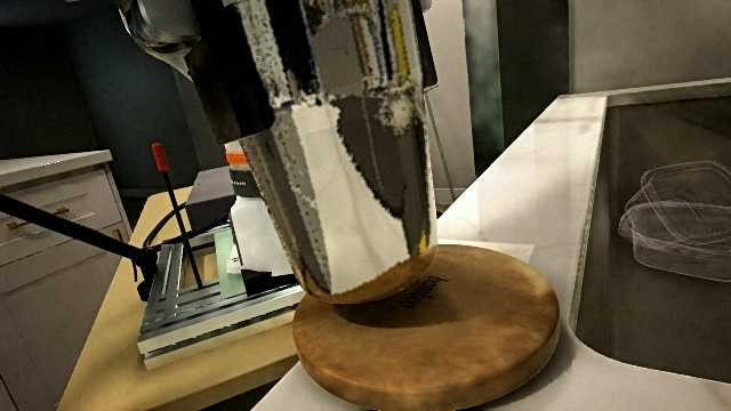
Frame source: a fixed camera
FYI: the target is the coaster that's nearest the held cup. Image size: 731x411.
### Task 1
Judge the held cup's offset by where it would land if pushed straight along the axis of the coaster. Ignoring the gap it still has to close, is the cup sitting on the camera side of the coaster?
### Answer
No
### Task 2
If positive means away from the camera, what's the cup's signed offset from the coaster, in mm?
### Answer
+6.5 mm
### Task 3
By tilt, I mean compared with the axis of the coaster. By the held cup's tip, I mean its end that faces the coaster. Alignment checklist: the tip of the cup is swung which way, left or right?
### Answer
right
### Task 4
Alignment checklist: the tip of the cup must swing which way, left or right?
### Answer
left
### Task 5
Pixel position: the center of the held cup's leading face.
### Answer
[371, 273]
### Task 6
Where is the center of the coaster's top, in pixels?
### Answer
[418, 294]
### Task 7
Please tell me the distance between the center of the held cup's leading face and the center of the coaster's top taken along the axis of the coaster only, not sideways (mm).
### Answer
8.3 mm
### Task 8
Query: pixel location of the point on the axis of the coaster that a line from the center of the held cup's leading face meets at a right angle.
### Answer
[415, 275]
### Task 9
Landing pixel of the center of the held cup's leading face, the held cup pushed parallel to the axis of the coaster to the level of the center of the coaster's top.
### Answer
[374, 292]
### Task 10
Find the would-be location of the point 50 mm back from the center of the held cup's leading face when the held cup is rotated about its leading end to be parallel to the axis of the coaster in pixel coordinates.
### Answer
[350, 148]
